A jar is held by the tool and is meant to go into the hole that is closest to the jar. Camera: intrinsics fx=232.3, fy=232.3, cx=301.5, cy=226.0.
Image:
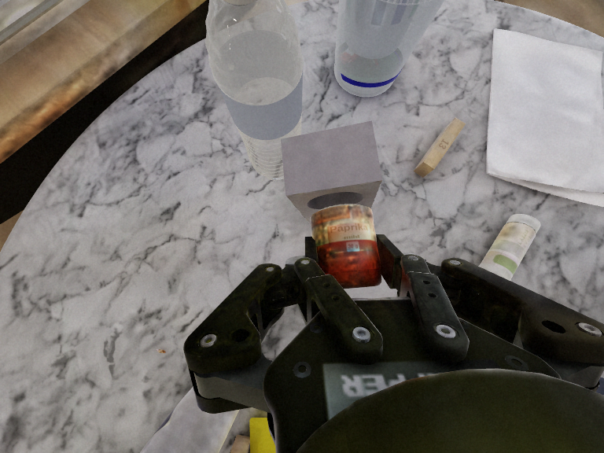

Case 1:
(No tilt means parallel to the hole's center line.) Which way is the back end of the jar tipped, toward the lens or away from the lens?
Toward the lens
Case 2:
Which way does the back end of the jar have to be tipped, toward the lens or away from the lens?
Away from the lens
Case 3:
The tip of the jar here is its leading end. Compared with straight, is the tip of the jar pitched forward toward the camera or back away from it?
The tip is pitched back away from the camera.
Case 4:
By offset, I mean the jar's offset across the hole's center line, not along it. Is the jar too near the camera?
Yes
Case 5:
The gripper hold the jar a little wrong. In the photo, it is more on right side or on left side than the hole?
Right side
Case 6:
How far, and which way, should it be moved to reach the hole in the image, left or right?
2.8 mm left
